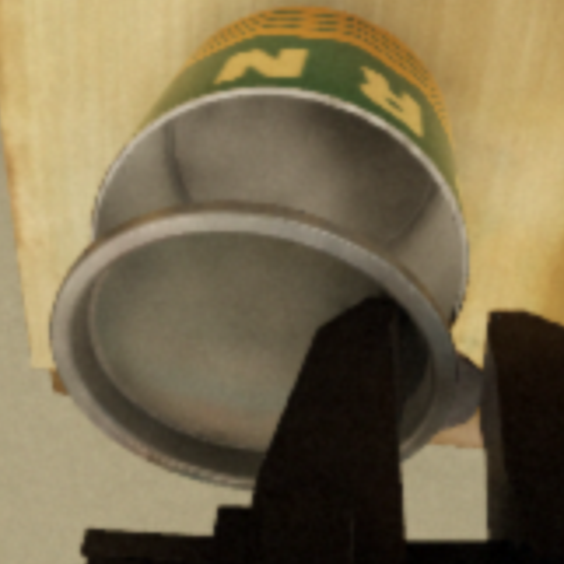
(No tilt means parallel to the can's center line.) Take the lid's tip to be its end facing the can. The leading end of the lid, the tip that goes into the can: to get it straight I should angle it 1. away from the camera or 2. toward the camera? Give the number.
1
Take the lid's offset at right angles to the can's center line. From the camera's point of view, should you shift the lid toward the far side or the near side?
The near side
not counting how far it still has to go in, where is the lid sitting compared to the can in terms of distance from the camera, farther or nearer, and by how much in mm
farther, 10.5 mm
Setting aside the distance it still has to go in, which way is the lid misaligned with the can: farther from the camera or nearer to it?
Farther
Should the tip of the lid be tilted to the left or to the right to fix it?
The tip should be tilted to the right.
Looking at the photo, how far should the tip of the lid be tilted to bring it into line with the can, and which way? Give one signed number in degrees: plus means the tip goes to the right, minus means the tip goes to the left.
2°
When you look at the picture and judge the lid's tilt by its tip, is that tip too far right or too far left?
The tip is too far left.
